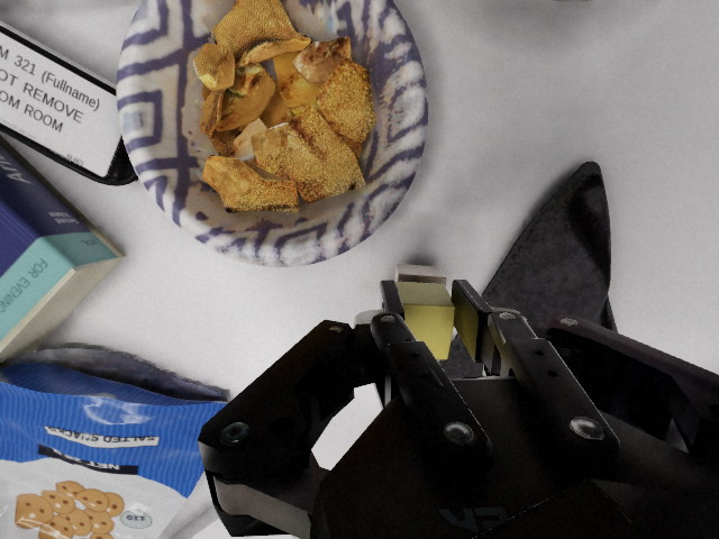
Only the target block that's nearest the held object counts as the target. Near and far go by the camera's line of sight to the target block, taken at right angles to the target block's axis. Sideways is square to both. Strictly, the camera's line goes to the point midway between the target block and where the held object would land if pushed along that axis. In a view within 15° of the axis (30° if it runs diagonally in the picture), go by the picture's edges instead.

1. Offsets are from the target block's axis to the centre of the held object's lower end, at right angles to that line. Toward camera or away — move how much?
3.0 mm toward the camera.

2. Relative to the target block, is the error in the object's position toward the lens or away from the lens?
Away from the lens

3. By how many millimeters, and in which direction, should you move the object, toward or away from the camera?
3.0 mm toward the camera

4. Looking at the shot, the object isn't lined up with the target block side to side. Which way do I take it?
Right

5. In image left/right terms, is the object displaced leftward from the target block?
Yes

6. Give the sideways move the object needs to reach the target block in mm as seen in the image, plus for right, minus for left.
+6.1 mm

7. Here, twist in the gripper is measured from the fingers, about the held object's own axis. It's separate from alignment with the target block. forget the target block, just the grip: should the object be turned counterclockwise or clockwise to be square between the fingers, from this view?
counterclockwise

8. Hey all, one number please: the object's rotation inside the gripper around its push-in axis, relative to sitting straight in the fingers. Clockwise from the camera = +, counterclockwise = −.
6°

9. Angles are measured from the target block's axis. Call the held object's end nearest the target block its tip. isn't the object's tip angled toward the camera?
yes

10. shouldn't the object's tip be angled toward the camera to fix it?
no
